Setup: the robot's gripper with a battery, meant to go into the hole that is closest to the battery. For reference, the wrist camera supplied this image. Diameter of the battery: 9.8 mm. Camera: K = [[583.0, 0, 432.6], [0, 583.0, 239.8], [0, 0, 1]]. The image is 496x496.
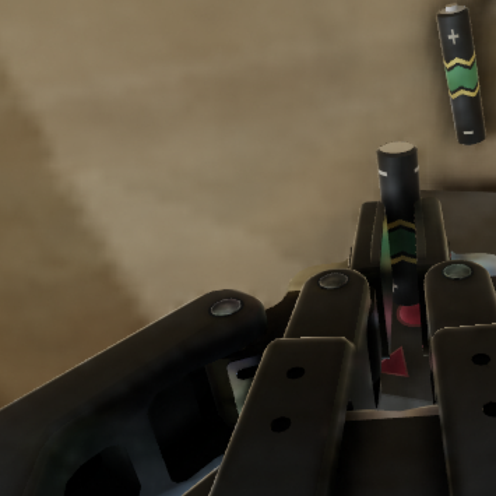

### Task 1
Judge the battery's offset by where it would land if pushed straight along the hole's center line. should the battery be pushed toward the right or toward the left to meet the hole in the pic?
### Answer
toward the right
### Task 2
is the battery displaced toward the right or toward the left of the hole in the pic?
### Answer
toward the left
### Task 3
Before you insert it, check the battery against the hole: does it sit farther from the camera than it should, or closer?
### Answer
Farther
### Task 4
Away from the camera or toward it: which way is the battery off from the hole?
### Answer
away
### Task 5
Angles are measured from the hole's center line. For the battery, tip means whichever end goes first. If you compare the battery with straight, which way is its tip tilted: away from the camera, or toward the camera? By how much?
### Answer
Toward the camera, 5.7 degrees
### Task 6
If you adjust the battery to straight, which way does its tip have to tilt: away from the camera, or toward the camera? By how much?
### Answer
Away from the camera, 5.7 degrees
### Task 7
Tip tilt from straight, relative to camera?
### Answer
5.7° toward the camera.
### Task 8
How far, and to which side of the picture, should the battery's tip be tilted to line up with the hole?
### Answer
7.6° to the right
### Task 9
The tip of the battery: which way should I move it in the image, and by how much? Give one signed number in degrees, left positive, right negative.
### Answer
-7.6°
